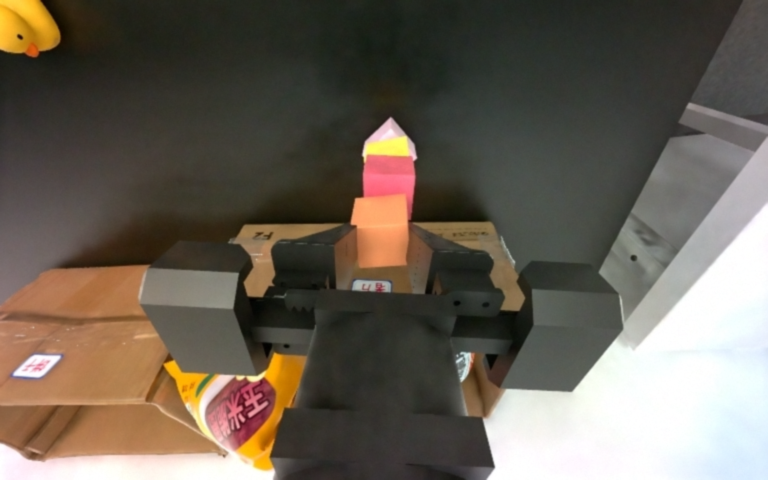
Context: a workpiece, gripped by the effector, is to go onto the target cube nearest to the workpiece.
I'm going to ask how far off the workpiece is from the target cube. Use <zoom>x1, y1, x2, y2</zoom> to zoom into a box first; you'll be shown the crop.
<zoom>330, 160, 450, 280</zoom>
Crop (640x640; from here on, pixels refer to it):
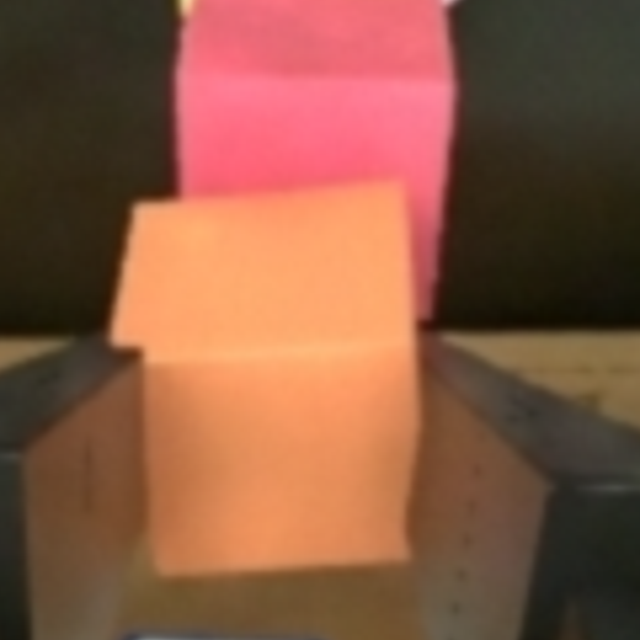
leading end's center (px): (285, 298)
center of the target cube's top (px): (311, 206)
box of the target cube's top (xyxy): [175, 72, 459, 325]
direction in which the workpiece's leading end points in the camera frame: [0.03, -0.65, 0.76]
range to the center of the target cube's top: 19.7 cm
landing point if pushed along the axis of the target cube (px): (285, 289)
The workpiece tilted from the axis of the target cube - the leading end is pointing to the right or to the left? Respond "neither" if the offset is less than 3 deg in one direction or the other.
neither
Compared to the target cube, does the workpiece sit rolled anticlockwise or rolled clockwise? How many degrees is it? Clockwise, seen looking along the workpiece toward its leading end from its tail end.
anticlockwise, 9 deg
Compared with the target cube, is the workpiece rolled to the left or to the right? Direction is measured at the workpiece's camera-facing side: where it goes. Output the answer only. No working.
left
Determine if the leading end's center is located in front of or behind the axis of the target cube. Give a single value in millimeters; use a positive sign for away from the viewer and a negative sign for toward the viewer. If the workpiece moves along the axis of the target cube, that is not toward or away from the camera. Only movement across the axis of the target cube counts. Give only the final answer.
13
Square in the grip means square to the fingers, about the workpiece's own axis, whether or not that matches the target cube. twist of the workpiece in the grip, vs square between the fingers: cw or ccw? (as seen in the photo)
ccw
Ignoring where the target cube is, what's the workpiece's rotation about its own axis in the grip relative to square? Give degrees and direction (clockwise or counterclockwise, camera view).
10° counterclockwise
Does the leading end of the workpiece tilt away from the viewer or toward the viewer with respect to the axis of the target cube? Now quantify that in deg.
toward, 1 deg
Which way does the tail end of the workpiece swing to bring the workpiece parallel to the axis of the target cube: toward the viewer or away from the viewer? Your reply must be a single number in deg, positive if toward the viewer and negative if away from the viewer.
1
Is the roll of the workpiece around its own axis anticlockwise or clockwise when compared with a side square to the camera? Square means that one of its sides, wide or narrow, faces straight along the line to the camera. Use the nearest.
anticlockwise
